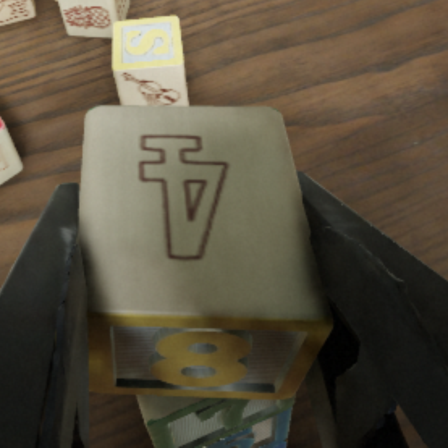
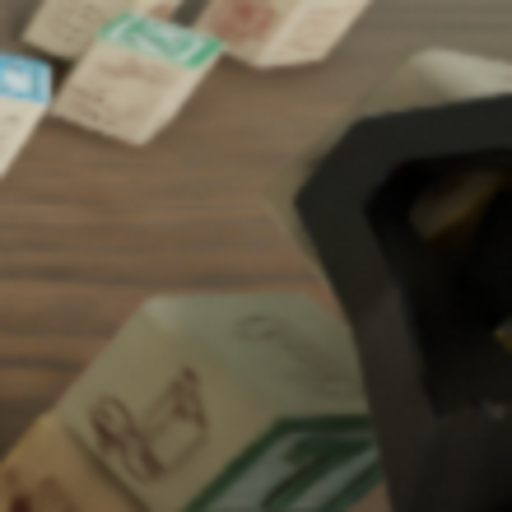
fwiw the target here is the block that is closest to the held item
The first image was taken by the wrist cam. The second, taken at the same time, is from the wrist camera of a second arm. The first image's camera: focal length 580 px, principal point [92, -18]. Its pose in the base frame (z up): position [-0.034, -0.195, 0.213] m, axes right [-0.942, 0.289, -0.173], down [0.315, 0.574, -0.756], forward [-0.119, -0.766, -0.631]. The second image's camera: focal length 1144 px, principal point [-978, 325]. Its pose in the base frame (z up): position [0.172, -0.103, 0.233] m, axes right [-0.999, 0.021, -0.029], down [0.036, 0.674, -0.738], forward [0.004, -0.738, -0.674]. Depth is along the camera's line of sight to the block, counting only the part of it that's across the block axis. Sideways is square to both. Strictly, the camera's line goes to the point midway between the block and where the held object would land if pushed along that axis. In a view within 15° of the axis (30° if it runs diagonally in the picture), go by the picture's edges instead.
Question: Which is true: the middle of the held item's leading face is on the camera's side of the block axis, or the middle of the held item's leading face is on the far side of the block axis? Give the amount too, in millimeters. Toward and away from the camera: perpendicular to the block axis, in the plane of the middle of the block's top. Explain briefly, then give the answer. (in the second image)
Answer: The second image: lower end at [398, 280], block at [296, 349]
The first image: lower end at [180, 290], block at [189, 303]
Let g be the gap along the axis, d the offset away from the second image's camera, and s the offset downward in the second image
s ≈ 2.9 mm
In the second image it looks 15.0 mm out along the axis: 0.88 g + 0.48 d = 15.0
In the first image it looks -1.1 mm across the axis (right is positive): 0.69 d + 0.72 s = -1.1
Solving: g = 19.6 mm, d = -4.6 mm
=> 4.6 mm to the camera's side
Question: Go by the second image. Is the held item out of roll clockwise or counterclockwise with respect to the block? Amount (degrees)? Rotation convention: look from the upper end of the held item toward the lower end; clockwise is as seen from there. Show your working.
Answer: Across its lower end, its midline runs from [292, 255] to [507, 307]
Matched to the block, that would run from [313, 275] to [483, 285]
So it's rolled about 20° clockwise
=> 20 deg clockwise
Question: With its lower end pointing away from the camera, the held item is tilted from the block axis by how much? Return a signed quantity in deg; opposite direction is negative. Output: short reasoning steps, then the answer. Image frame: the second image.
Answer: Lower end at [398, 280]
10 mm back along its center line: [460, 232]
If it were straight, that would be at [450, 230]
The difference has a component of 2.6 px away from the camera
At about 3.31 px/mm, that's 2.6 / 3.31 = 0.8 mm
Its upper end leans asin(0.8 / 10) = 5° that way, so its lower end points towards the camera
=> -5
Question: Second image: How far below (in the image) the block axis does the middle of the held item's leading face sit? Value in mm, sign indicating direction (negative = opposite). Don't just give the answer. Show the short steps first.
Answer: Lower end at [398, 280], block at [296, 349]
Gap along the axis ≈ 19.7 mm
Pushed straight on, it lands at [307, 370]
Its miss has a component of 23.6 px down in the image
Scale that way ≈ 8.08 px/mm
Offset = 23.6 / 8.08 = 2.9 mm
=> 2.9
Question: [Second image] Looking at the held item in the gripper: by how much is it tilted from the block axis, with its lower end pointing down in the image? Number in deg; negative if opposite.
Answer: -6
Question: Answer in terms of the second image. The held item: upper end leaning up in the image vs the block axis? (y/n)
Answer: no
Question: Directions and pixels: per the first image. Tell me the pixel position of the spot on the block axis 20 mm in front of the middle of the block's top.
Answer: [181, 256]
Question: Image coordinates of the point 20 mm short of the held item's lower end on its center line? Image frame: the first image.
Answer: [187, 232]
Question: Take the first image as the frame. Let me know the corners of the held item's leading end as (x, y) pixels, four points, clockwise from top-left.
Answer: [95, 204], [255, 207], [290, 402], [87, 394]
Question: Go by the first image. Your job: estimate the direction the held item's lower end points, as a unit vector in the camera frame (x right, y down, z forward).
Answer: [0.05, 0.76, 0.64]
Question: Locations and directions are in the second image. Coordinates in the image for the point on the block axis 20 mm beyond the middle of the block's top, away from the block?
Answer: [386, 259]
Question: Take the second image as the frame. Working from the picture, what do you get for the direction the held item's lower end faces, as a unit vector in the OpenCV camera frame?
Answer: [-0.09, 0.71, 0.70]
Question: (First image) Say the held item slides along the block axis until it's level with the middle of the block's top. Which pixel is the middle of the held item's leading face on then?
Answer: [188, 335]
